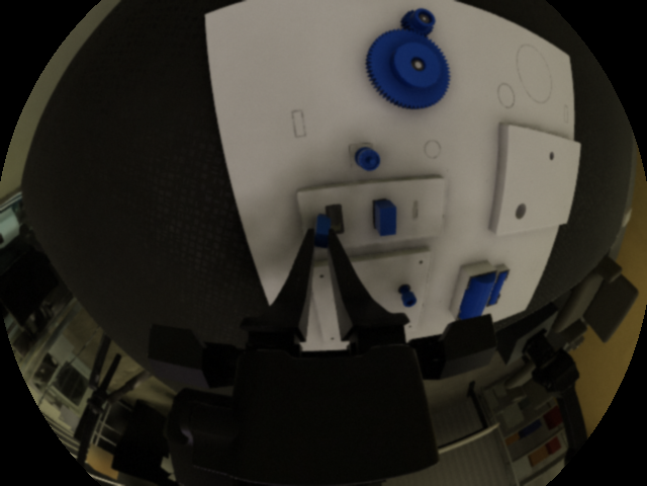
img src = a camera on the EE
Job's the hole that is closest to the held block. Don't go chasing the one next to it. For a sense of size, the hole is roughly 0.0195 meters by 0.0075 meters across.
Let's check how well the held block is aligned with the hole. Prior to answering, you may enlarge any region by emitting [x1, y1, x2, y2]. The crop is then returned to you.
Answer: [250, 170, 360, 280]
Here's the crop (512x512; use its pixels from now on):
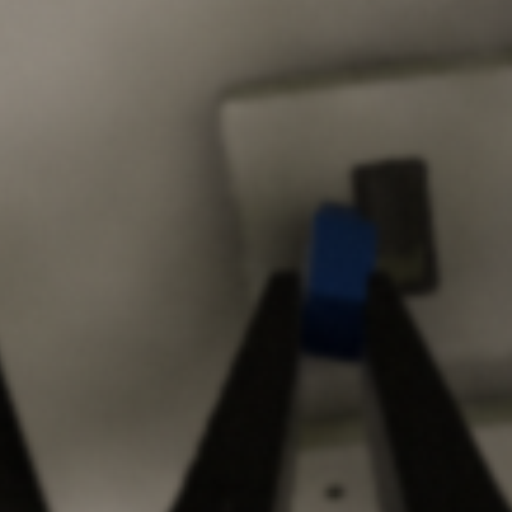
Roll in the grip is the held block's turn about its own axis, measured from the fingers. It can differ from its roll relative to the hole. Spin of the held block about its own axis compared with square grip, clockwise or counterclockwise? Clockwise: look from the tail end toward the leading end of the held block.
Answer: clockwise
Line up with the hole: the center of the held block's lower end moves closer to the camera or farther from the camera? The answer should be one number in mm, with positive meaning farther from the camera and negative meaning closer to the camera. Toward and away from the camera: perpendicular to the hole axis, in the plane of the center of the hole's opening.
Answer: -2.4
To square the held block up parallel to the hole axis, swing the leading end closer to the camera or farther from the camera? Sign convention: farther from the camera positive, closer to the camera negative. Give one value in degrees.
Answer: -2
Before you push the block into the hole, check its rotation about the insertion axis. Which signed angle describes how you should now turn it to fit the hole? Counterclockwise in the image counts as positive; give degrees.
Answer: +19°
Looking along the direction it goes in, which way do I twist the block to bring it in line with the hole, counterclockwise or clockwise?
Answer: Twist it 19° counterclockwise.
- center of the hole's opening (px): (395, 231)
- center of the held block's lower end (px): (329, 256)
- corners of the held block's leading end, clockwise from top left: (321, 199), (361, 207), (337, 310), (299, 303)
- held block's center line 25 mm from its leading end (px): (333, 325)
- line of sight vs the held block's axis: 23°
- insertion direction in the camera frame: [-0.03, -0.48, 0.88]
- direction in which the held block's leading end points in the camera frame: [-0.04, -0.46, 0.89]
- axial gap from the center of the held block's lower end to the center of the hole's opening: 1.6 mm
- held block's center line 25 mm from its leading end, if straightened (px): (332, 329)
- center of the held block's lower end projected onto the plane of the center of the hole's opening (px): (329, 252)
